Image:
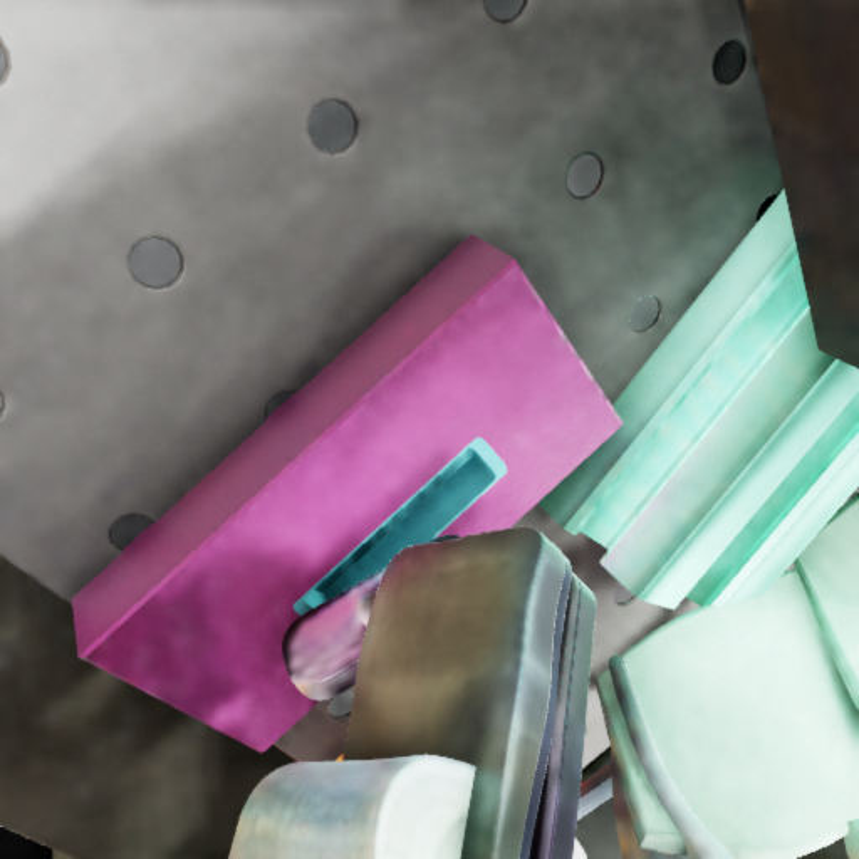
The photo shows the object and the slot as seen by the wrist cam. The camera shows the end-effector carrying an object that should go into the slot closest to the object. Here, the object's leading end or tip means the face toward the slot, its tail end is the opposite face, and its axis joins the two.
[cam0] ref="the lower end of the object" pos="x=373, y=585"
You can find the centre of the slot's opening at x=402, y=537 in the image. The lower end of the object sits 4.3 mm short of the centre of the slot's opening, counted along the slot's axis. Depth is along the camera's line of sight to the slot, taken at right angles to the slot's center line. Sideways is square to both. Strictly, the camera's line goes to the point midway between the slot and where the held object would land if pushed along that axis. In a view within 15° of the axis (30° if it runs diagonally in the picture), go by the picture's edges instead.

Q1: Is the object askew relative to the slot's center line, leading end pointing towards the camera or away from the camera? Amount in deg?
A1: 0 degrees

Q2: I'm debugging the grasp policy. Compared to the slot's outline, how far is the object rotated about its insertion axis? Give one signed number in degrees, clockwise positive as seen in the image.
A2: 12°

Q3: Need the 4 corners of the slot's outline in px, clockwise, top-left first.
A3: x=302, y=600, x=471, y=445, x=498, y=476, x=336, y=624

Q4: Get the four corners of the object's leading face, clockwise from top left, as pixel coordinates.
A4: x=280, y=625, x=451, y=526, x=462, y=546, x=295, y=643

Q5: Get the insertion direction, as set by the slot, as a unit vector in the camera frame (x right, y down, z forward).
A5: [-0.41, -0.45, 0.79]

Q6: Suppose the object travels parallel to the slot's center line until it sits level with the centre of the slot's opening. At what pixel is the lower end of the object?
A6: x=361, y=565
